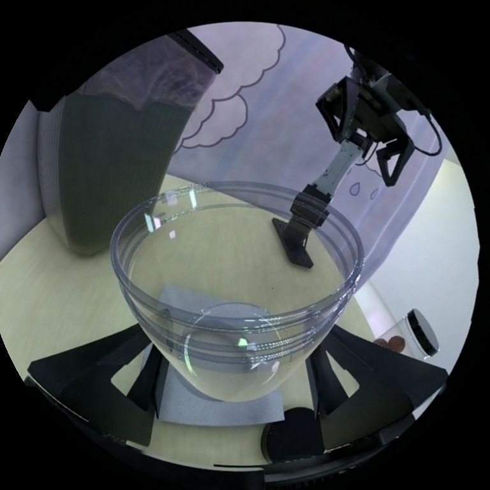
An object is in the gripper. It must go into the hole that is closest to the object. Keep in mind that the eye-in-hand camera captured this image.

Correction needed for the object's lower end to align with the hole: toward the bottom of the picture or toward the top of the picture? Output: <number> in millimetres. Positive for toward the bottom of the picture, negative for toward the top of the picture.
-4.8

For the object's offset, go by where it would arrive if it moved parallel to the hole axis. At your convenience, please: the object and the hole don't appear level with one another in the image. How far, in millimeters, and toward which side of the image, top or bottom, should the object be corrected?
Toward the top, 4.8 mm

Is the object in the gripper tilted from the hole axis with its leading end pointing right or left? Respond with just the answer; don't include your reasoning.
right
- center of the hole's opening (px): (216, 358)
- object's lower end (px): (235, 347)
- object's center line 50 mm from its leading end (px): (236, 308)
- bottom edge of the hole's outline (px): (213, 401)
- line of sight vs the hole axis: 24.6°
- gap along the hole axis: 42.6 mm
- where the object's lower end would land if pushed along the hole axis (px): (217, 363)
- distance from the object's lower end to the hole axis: 4.9 mm
